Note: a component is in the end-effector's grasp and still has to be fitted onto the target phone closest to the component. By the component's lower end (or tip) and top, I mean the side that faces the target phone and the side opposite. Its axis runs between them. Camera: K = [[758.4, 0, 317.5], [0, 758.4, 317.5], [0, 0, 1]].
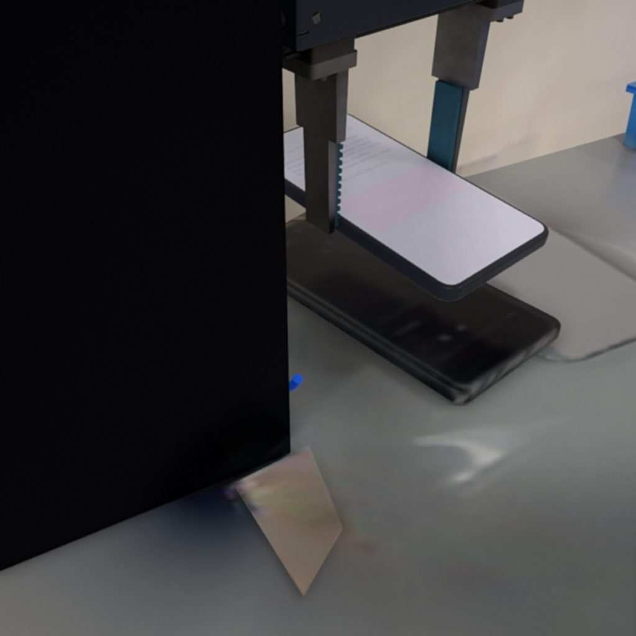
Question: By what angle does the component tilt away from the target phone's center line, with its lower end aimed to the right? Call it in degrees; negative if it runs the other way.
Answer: -5
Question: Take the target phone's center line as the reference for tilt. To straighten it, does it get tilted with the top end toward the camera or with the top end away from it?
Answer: Top away
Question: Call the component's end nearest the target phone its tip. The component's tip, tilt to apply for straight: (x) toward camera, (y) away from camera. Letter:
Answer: x
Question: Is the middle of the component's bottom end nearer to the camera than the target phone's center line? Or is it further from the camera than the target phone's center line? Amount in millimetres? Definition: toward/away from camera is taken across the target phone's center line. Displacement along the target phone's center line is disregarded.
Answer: 10.4 mm further
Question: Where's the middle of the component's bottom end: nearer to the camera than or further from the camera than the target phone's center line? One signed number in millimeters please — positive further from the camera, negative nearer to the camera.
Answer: 10.4
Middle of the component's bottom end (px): (386,199)
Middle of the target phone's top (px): (383,280)
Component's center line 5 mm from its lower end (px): (388,191)
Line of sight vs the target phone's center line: 56 deg
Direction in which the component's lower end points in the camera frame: [-0.08, 0.74, 0.67]
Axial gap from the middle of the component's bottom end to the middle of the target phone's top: 43.4 mm
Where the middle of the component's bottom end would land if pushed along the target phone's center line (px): (382,269)
